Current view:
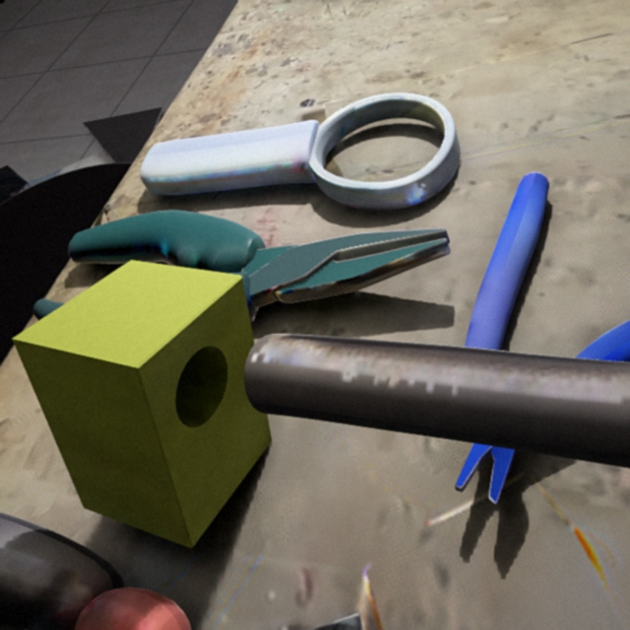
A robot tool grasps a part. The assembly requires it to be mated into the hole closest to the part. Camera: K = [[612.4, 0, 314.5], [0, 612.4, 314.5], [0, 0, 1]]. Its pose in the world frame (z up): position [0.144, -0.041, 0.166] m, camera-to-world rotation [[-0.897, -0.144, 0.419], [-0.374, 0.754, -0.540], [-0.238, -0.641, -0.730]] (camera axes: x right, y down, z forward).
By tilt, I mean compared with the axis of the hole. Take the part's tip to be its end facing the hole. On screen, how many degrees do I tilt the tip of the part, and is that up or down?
5°, up
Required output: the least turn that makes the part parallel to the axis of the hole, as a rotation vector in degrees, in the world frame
[0, -9, -1]
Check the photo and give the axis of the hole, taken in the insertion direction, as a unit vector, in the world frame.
[1.00, 0.00, 0.00]
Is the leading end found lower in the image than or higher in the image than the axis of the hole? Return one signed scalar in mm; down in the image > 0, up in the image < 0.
-6
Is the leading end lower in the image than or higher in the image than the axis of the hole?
higher
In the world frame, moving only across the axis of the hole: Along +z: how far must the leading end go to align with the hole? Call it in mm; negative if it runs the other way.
-5
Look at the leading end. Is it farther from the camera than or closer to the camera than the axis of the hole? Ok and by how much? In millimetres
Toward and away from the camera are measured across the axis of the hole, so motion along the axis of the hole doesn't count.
3 mm closer
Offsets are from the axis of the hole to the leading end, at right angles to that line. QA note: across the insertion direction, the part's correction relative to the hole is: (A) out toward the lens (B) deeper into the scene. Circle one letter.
B
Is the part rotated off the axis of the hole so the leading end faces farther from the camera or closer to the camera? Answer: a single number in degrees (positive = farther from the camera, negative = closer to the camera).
+7
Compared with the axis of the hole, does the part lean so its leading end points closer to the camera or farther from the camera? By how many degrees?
7° farther
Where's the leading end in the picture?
[268, 373]
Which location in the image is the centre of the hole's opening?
[203, 386]
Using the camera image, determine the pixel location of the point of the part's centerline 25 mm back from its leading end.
[369, 383]
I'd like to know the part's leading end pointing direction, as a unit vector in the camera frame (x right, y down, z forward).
[-0.86, -0.03, 0.51]
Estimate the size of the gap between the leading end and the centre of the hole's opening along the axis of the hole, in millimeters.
17
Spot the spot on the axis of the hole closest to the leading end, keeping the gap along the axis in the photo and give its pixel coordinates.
[267, 401]
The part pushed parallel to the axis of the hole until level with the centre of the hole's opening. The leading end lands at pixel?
[203, 359]
